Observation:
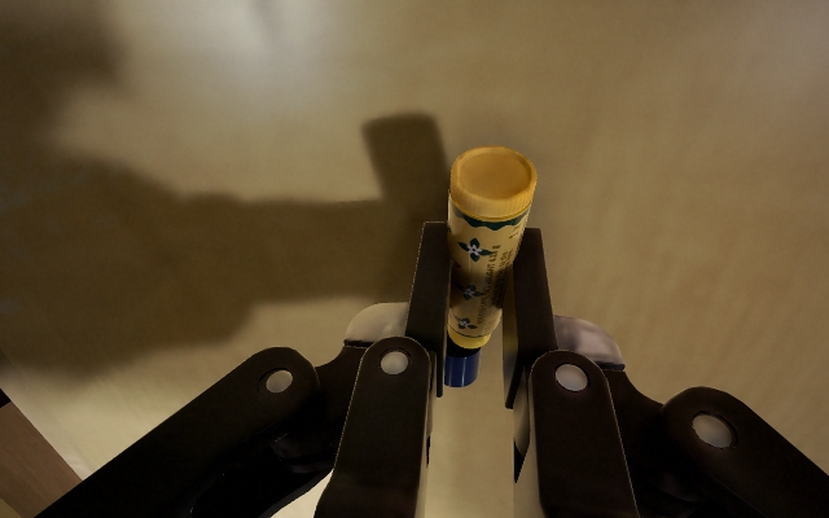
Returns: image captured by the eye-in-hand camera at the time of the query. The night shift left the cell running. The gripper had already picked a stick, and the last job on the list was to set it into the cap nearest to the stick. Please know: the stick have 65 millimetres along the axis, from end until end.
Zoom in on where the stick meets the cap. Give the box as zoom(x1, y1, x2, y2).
zoom(340, 160, 590, 410)
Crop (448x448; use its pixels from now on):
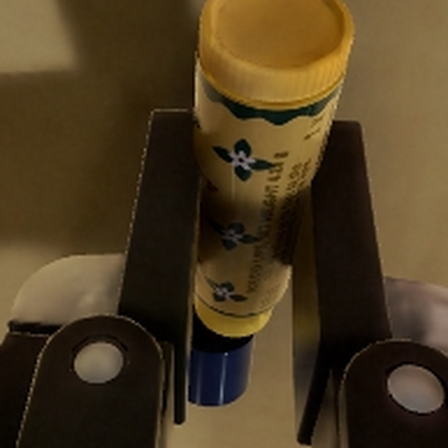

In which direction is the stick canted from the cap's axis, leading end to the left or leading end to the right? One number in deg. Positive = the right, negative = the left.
-1

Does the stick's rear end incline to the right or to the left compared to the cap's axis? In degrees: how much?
1° right

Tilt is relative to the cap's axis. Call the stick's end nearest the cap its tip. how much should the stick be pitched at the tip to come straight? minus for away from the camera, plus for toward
+20°

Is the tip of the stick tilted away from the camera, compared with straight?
Yes

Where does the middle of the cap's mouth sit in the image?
(211, 320)

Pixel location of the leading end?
(232, 305)

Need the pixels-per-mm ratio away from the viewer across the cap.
4.0

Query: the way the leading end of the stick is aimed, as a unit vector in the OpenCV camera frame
[0.04, 0.59, 0.80]

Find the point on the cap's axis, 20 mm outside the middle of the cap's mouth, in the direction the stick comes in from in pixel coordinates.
(217, 231)

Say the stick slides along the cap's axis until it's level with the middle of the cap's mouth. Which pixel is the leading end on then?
(231, 322)

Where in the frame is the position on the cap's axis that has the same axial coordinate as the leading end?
(212, 302)

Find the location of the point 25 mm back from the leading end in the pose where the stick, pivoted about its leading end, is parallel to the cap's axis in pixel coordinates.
(242, 186)
